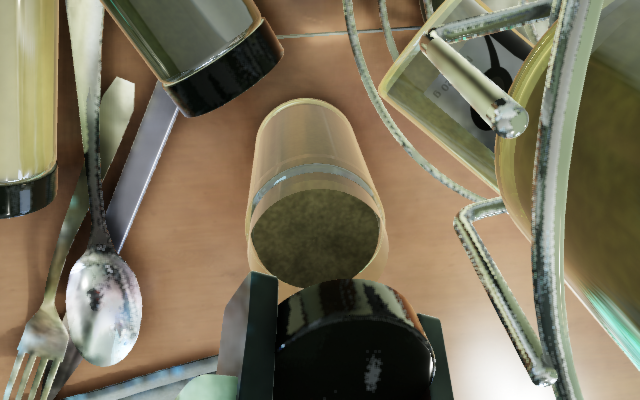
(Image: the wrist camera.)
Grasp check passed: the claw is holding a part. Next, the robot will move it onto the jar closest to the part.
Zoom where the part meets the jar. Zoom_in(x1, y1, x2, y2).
zoom_in(200, 90, 510, 400)
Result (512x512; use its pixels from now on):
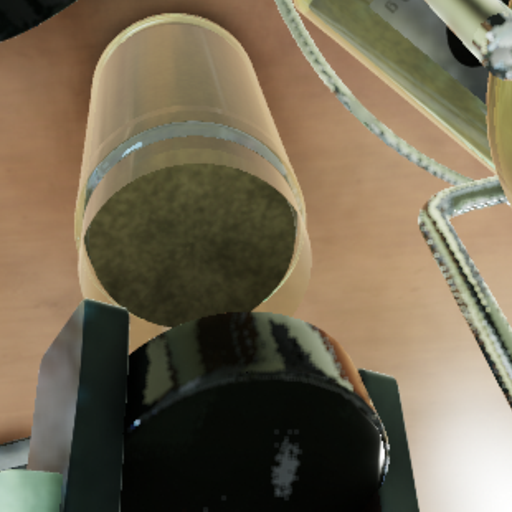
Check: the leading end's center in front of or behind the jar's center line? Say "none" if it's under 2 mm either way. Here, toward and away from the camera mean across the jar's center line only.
behind
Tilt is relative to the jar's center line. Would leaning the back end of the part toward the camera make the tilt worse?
No
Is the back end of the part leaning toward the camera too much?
No
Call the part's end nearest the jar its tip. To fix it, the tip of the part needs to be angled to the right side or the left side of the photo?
It needs to be angled to the right side.
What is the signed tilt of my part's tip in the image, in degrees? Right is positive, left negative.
-6°
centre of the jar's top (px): (192, 243)
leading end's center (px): (226, 421)
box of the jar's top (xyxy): [87, 147, 295, 329]
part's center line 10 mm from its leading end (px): (240, 470)
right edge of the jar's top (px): (296, 229)
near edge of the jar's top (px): (179, 148)
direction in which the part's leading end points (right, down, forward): [-0.18, -0.49, 0.85]
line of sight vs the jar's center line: 30 degrees
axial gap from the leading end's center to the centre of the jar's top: 28.9 mm
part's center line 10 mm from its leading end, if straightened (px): (232, 467)
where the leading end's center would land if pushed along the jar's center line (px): (211, 316)
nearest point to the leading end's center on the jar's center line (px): (204, 339)
